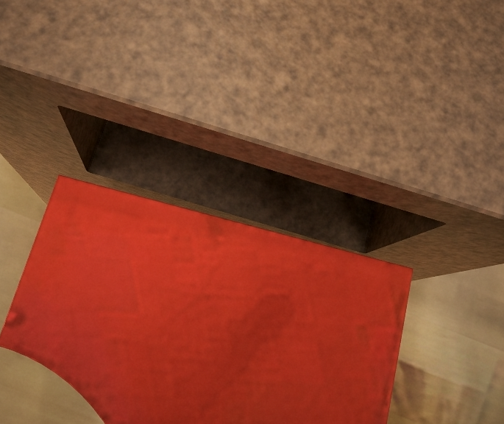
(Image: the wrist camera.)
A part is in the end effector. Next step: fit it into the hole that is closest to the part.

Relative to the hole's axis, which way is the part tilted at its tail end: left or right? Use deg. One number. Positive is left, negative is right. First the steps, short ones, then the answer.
Leading end at [230, 236]
30 mm back along its center line: [196, 366]
If it were straight, that would be at [196, 366]
The difference has a component of 0.3 px right
At about 4.56 px/mm, that's 0.3 / 4.56 = 0.1 mm
Its tail end leans asin(0.1 / 30) = 0° that way
So: 0

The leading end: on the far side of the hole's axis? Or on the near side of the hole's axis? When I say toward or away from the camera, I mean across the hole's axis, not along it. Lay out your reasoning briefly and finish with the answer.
Leading end at [230, 236], hole at [241, 193]
Gap along the axis ≈ 8.2 mm
Pushed straight in, it lands at [239, 204]
Its miss has a component of 10.6 px to the far side
Scale that way ≈ 1.26 px/mm
Offset = 10.6 / 1.26 = 8.4 mm
So: Far side

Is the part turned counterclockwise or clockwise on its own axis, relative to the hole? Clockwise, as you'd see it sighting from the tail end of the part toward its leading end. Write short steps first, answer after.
Across its leading end, its midline runs from [81, 196] to [383, 277]
Matched to the hole, that would run from [77, 192] to [376, 278]
So it's rolled about 6° counterclockwise
So: Counterclockwise

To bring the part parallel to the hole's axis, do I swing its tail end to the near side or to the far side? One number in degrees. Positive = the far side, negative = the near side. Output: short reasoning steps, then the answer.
If it were straight, the part would be seen about 78° from end-on
It's seen about 79° from end-on
Its tail end leans 79 - 78 = 1° to the far side, so its leading end points to the near side
So: -1
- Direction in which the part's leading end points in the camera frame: [0.25, -0.94, 0.24]
